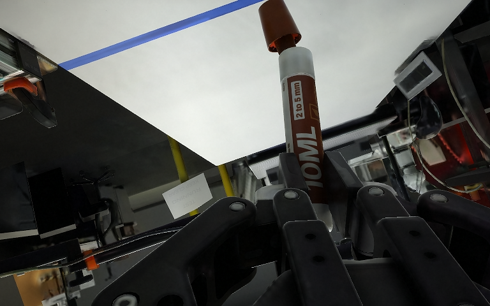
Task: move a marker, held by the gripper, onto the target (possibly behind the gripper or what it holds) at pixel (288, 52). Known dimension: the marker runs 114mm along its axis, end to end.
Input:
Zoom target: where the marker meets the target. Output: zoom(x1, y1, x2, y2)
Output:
zoom(260, 20, 370, 130)
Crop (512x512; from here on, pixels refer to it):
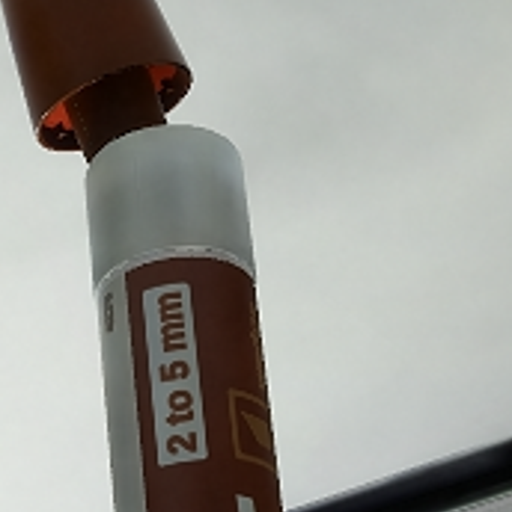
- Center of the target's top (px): (129, 150)
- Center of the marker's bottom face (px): (162, 172)
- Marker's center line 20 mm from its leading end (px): (178, 324)
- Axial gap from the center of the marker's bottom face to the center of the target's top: 0.0039 m
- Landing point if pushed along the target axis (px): (151, 141)
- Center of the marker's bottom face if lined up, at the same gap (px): (141, 181)
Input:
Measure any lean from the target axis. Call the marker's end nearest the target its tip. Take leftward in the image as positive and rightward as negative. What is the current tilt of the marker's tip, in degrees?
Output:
-12°
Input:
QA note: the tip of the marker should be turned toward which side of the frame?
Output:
Left
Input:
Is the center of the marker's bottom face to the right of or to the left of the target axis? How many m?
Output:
0.0026 m right
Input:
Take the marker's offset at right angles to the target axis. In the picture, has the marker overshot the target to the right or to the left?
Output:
It has overshot to the right.
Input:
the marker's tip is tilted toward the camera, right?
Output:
no
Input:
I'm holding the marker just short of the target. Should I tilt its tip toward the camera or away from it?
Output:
Toward the camera.
